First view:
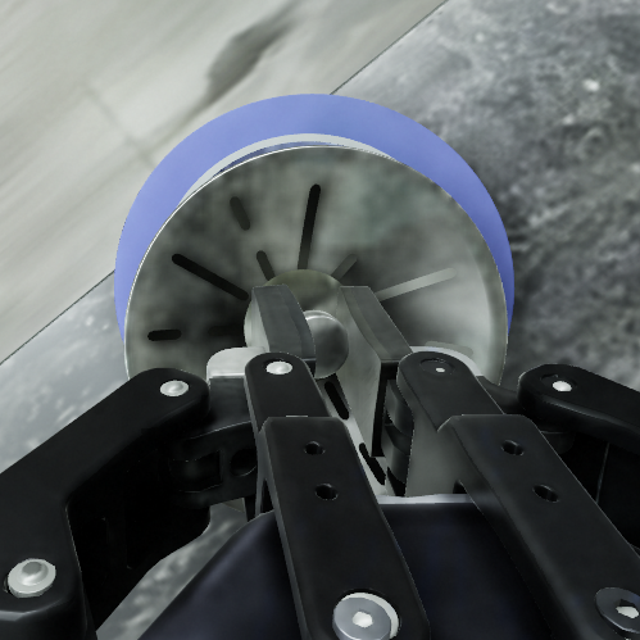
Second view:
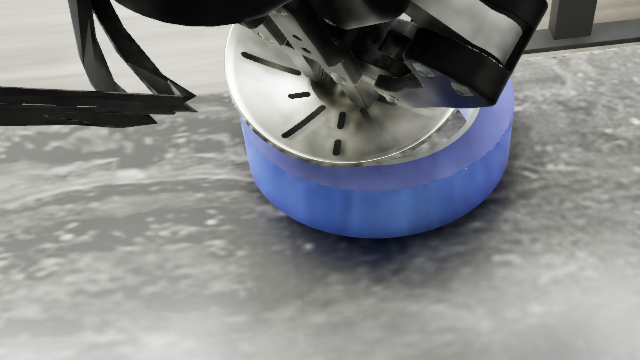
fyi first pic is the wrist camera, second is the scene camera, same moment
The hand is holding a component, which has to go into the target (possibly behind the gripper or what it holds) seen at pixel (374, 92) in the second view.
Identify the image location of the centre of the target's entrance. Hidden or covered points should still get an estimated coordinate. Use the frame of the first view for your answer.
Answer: (303, 276)

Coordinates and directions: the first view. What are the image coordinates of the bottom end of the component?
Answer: (300, 325)

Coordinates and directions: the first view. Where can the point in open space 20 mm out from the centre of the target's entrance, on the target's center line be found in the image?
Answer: (303, 262)

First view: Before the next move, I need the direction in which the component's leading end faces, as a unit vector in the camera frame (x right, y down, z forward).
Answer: [-0.03, -0.12, 0.99]

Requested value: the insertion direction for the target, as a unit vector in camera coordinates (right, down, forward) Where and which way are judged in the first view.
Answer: [0.18, 0.19, 0.97]

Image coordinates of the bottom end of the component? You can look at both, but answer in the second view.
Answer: (349, 78)

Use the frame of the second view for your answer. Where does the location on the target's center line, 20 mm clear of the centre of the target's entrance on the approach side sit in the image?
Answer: (373, 49)

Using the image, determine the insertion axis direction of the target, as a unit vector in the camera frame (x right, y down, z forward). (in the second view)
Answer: [0.08, 0.70, 0.71]

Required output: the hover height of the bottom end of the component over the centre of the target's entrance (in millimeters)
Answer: 16.9 mm

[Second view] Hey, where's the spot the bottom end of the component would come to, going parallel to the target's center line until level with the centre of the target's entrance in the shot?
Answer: (351, 113)

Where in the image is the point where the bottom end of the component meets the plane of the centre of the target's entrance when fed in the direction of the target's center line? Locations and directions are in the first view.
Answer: (301, 332)

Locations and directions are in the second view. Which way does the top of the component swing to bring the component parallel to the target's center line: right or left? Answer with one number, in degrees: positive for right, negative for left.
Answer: 0

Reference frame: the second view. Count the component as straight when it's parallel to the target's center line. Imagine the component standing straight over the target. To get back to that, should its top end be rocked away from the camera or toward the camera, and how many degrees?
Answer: Away from the camera, 21 degrees.

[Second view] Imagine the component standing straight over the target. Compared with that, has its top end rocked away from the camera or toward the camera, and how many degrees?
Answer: Toward the camera, 21 degrees.

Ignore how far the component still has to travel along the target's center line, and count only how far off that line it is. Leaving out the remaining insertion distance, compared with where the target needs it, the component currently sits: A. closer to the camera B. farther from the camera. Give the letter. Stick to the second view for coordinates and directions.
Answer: A

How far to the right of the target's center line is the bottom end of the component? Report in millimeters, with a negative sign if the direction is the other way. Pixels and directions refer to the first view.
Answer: -1.2
